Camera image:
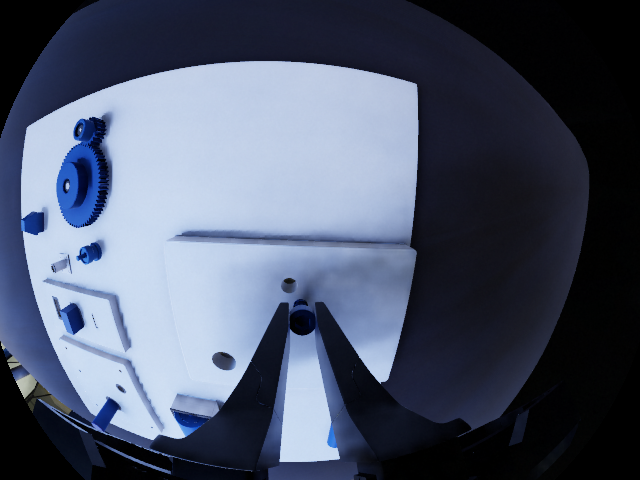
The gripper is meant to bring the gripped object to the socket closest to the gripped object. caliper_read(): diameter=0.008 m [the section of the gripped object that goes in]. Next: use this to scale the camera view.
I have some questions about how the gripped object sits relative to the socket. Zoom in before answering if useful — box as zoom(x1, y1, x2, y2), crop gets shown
zoom(260, 270, 360, 370)
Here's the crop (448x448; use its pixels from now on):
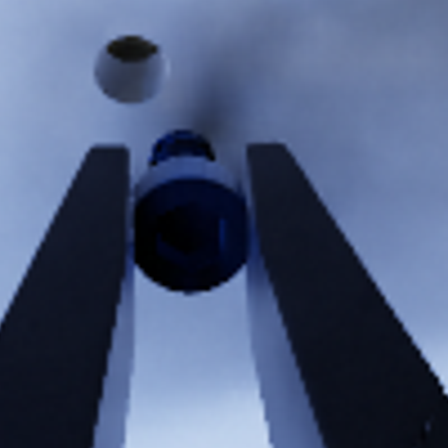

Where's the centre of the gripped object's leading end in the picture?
[181, 159]

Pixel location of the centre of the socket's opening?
[131, 70]

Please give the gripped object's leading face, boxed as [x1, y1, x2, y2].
[149, 128, 214, 190]

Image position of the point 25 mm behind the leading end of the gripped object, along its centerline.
[189, 226]

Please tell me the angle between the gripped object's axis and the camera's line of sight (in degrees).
16 degrees

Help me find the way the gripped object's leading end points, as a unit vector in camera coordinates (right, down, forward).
[-0.11, 0.01, 0.99]

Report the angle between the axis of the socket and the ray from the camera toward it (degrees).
22 degrees

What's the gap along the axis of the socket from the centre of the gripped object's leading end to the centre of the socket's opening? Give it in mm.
3.5 mm

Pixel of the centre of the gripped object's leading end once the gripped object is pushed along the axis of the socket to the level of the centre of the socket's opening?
[180, 147]

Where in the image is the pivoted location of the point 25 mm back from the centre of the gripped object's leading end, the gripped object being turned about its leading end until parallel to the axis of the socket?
[193, 269]

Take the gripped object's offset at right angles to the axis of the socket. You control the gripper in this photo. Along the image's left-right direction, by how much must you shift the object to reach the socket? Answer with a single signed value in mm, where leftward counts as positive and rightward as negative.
+5.7 mm

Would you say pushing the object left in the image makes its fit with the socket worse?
No

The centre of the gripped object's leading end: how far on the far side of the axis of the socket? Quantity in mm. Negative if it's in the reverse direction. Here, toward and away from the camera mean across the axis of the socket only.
10.8

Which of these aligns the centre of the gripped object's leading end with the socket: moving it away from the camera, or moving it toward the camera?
toward

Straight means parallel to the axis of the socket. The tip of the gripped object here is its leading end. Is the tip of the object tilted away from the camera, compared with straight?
Yes

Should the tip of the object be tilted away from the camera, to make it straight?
No
